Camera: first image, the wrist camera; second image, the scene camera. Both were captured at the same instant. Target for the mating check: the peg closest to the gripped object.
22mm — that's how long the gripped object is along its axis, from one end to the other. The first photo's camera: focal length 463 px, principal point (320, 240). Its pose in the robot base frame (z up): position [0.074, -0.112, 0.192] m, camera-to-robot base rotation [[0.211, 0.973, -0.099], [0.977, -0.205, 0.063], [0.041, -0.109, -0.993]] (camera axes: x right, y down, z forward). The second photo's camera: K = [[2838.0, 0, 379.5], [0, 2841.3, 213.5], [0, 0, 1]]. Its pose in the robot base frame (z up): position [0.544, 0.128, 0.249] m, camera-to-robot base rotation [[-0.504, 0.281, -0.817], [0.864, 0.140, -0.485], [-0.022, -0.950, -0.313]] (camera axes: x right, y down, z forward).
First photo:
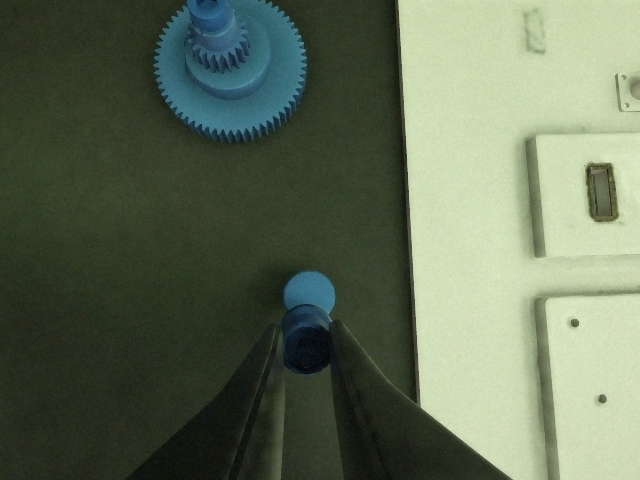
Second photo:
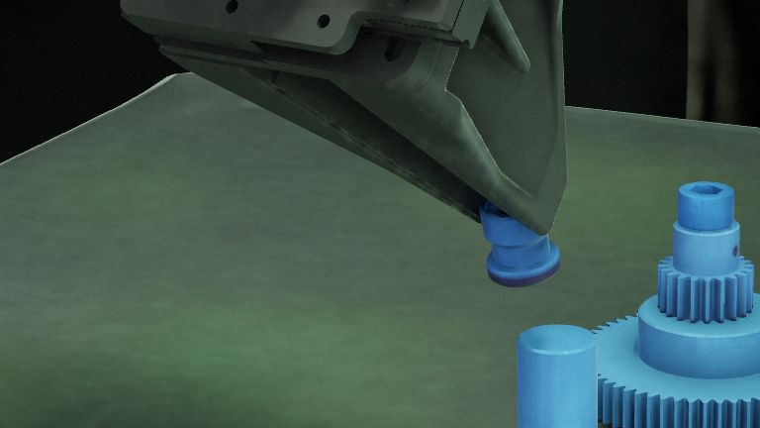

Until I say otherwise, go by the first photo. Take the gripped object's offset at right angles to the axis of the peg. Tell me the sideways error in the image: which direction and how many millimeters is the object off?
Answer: Left, 1.0 mm

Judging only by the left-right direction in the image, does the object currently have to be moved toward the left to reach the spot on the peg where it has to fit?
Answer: No

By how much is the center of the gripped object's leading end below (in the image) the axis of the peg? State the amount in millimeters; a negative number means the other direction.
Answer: +8.6

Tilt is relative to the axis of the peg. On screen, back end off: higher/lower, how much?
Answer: Lower, 13°

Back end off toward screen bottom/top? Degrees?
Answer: Toward screen bottom, 13°

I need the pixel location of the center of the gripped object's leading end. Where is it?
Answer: (306, 329)

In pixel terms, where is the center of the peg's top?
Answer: (309, 296)

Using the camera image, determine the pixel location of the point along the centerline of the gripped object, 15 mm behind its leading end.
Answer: (306, 349)

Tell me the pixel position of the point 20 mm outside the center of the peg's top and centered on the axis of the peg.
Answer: (310, 297)

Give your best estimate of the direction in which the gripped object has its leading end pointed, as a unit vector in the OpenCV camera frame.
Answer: [-0.03, -0.12, 0.99]

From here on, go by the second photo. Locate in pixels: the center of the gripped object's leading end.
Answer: (524, 269)

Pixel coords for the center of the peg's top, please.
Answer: (557, 337)

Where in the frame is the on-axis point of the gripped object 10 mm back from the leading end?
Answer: (516, 224)

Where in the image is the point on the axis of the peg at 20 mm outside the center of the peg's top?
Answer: (557, 241)

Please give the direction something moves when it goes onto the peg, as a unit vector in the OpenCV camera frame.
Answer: [0.02, 0.95, 0.31]

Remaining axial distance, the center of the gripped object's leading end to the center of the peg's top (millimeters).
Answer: 16.4 mm

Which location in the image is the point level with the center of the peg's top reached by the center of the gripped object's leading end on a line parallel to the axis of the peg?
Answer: (525, 348)

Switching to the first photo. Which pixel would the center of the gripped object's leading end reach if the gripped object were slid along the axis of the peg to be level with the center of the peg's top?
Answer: (305, 325)

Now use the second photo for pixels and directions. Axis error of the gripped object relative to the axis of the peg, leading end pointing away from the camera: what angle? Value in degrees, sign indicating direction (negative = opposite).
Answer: +10

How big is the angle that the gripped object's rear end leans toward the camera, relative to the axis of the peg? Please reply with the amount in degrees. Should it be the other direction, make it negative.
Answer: +10

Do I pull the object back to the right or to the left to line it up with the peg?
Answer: right

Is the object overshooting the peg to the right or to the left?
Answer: left

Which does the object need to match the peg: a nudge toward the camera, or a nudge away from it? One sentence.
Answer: It needs a nudge away from the camera.

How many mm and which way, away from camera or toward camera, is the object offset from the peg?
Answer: 6.0 mm toward the camera.

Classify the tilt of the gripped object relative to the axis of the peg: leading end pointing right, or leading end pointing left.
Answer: Right
